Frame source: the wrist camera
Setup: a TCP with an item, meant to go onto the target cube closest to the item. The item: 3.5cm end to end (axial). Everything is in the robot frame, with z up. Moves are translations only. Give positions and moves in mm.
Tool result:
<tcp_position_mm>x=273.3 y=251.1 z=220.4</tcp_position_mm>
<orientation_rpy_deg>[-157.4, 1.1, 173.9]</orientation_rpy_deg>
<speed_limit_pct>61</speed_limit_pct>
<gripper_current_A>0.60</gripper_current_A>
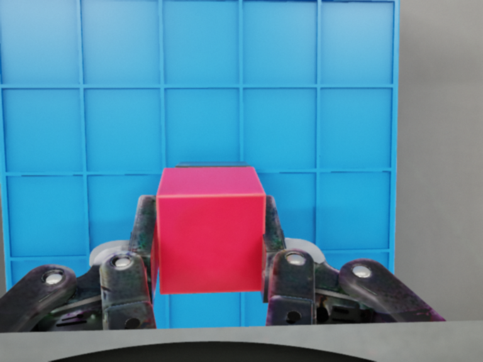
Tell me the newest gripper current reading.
0.60 A

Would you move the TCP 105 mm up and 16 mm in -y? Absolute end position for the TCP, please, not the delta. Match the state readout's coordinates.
x=273.3 y=235.1 z=325.4
